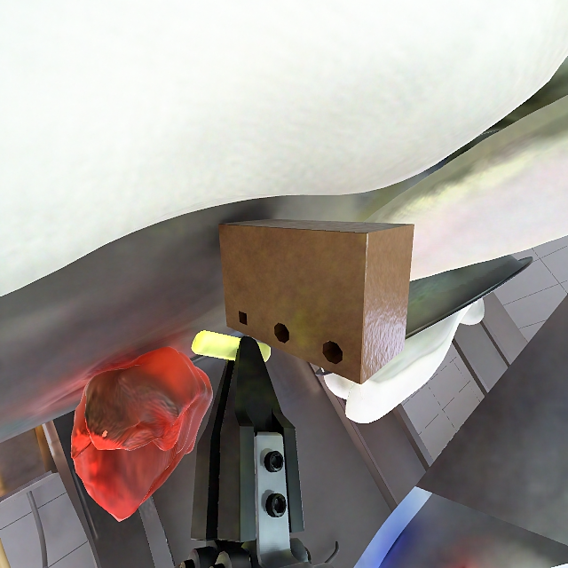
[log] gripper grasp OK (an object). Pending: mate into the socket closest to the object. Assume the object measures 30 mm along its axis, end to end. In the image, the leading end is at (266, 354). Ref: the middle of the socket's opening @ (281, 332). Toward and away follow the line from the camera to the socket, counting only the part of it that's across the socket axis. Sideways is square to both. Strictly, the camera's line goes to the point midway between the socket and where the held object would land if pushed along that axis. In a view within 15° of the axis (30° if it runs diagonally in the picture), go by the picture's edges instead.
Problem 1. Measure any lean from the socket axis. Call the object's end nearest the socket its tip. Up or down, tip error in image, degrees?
Down 31.5°
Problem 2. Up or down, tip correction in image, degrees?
Up 31.5°
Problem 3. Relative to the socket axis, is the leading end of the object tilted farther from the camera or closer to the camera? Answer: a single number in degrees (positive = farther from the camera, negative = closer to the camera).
-0.7
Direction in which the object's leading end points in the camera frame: [0.82, 0.28, 0.50]
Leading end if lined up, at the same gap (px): (262, 341)
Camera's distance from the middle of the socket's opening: 13.5 cm
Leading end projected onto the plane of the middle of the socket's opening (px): (285, 344)
